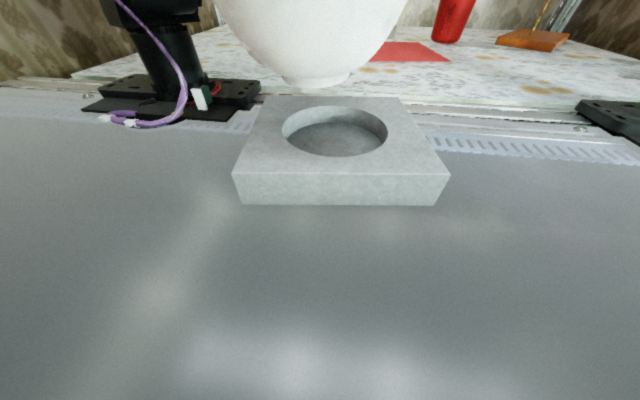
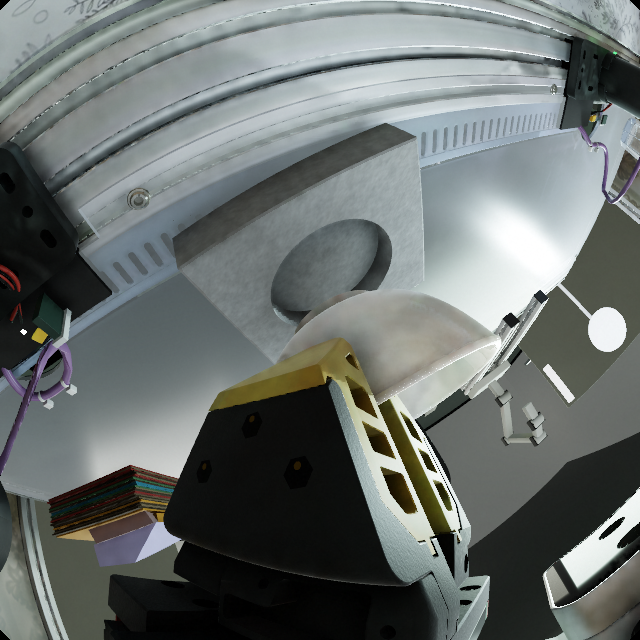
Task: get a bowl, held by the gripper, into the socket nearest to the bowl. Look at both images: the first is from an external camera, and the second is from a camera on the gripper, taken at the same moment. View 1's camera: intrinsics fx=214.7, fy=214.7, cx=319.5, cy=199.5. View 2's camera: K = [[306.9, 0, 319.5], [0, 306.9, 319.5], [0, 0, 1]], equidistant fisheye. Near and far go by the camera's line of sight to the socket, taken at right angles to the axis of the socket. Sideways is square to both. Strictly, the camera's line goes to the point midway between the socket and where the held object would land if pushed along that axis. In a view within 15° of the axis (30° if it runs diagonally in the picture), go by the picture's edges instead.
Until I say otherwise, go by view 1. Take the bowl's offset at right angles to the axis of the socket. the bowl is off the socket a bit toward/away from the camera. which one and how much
away, 11.6 mm

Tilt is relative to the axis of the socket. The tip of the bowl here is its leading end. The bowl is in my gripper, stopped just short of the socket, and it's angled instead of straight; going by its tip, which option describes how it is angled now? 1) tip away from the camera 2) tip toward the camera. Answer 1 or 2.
1

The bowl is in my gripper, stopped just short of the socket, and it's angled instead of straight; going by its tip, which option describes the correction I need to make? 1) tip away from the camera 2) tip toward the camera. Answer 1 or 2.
2

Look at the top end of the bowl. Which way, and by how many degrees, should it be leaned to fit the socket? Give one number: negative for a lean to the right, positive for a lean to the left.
-3°

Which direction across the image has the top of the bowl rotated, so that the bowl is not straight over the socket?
Left

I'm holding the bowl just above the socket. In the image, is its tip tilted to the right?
Yes

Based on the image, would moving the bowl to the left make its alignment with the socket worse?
Yes

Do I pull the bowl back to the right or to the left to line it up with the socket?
right
